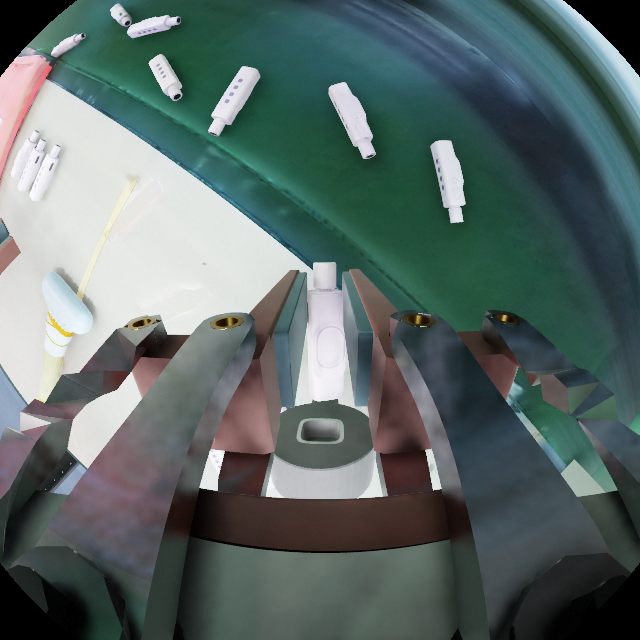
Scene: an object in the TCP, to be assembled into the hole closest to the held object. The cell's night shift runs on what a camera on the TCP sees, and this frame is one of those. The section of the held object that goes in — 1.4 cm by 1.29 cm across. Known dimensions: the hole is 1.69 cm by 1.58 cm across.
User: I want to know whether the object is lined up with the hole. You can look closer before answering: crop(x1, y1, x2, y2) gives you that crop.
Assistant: crop(200, 270, 420, 490)
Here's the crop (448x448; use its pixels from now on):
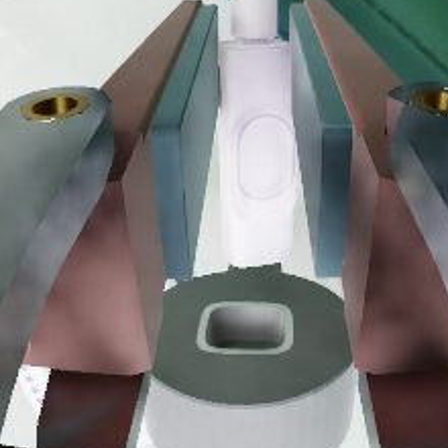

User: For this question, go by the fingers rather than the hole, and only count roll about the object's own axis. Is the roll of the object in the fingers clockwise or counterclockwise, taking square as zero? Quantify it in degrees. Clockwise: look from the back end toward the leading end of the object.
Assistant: Counterclockwise, 15°

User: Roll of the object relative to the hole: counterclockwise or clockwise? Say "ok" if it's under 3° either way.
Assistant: Counterclockwise

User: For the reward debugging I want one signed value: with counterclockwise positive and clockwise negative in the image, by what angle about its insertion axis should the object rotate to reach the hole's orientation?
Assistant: -17°

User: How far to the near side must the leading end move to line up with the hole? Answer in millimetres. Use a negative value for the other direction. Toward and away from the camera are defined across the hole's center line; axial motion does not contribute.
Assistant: 9

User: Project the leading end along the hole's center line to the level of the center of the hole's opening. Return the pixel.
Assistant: (257, 303)

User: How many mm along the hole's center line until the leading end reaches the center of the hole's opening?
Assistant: 14 mm

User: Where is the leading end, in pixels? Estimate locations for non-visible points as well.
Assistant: (257, 252)

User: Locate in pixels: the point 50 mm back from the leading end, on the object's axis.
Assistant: (254, 20)

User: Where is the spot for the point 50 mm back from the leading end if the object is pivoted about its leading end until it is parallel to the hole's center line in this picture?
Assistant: (252, 19)

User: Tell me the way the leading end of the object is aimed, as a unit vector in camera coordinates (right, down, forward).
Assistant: [0.02, 0.97, 0.25]

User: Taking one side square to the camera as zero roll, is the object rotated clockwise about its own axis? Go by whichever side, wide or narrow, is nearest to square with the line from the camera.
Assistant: No

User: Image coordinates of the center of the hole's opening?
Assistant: (245, 326)
